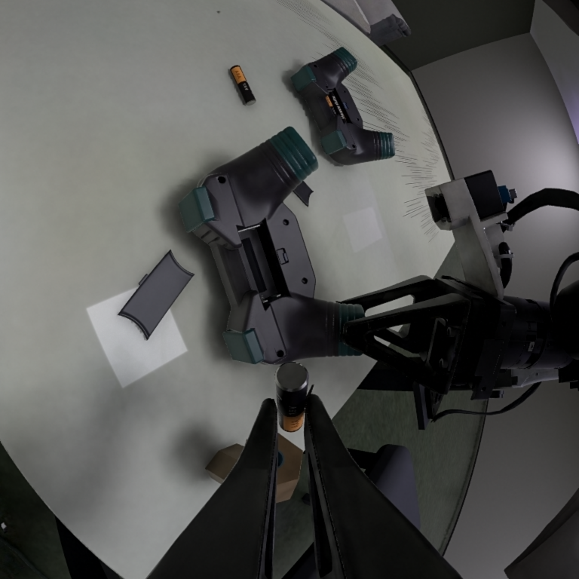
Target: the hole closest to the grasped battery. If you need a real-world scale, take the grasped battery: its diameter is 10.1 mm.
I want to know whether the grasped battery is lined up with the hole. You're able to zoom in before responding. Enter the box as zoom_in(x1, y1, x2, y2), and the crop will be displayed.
zoom_in(220, 330, 370, 480)
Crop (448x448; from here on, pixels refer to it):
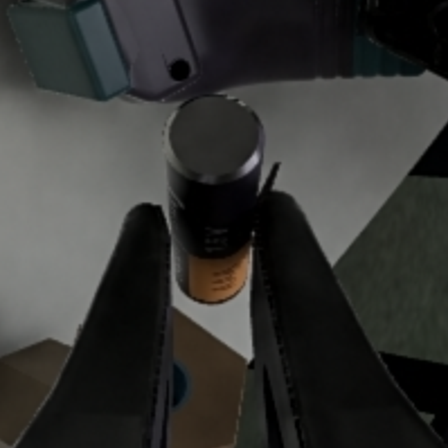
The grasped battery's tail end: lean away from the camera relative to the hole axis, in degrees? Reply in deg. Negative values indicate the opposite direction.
-18
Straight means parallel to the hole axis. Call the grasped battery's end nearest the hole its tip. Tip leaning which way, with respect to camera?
Away from the camera.
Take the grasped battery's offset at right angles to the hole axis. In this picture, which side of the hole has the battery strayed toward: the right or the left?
It has strayed toward the right.
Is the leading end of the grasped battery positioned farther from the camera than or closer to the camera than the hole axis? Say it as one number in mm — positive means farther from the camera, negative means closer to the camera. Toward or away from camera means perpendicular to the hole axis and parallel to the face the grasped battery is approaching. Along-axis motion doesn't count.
3
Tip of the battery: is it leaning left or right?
Right.
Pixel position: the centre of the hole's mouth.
[154, 383]
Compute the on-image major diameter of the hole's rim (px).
65
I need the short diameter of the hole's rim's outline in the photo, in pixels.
55
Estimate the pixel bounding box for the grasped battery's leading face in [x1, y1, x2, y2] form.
[176, 243, 245, 307]
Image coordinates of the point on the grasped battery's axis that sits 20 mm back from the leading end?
[212, 224]
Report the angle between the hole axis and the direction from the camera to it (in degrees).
28
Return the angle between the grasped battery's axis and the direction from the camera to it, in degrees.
18
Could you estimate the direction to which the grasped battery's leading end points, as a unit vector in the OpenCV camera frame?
[0.00, 0.69, 0.72]
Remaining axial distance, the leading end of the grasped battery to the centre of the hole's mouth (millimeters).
31 mm
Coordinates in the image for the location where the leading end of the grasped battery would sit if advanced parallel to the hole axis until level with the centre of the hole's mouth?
[184, 374]
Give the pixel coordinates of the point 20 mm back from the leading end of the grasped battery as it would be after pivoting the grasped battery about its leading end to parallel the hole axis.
[233, 186]
